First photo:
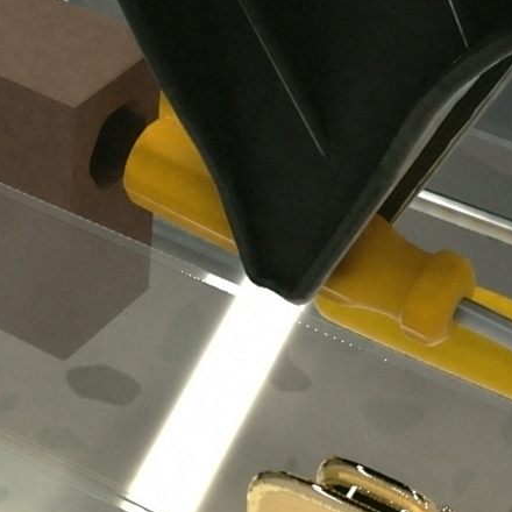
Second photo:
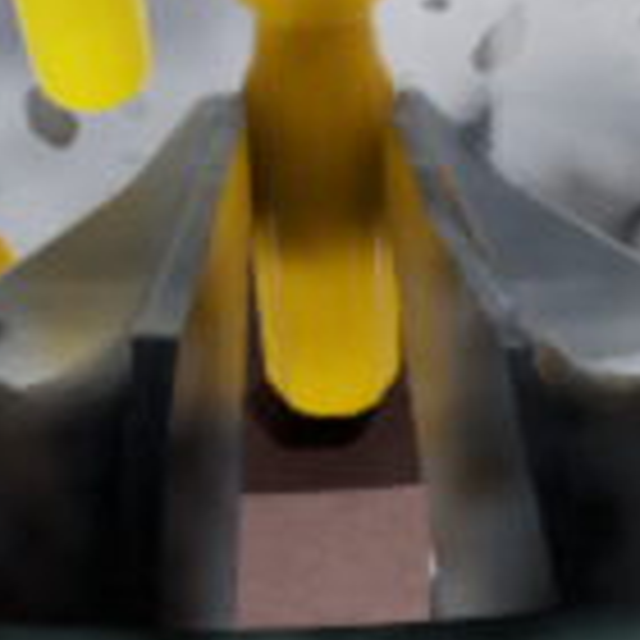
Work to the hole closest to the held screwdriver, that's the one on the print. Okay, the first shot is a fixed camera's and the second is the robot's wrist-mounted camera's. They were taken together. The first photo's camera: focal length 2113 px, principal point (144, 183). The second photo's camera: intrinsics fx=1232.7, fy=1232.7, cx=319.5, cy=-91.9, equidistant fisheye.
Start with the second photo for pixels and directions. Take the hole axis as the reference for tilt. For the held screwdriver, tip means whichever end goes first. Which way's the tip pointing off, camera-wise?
Toward the camera.
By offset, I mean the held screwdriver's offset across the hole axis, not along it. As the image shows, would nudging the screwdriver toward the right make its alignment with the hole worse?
Yes
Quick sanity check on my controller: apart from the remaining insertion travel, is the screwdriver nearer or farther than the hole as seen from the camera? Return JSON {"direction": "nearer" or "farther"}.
{"direction": "nearer"}
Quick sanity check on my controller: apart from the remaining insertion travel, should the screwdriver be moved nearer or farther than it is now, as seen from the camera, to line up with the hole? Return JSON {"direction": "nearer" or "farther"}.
{"direction": "farther"}
